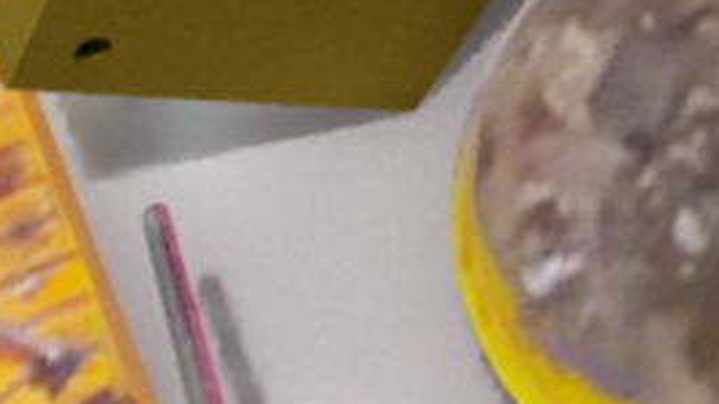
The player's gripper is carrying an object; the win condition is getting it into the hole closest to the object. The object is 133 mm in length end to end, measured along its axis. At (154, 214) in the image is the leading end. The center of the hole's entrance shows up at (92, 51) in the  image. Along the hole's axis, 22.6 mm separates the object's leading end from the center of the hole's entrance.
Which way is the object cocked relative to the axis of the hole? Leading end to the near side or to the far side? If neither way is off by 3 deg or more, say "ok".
far side
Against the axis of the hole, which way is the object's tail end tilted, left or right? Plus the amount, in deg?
3 deg left
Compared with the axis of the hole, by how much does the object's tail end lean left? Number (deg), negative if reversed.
3
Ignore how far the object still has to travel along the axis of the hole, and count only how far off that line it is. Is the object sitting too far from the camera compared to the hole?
Yes
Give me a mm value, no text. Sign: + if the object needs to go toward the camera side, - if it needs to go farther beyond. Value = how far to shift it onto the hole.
8.0
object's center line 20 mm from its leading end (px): (186, 318)
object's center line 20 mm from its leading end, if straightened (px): (207, 343)
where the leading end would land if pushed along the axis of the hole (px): (102, 88)
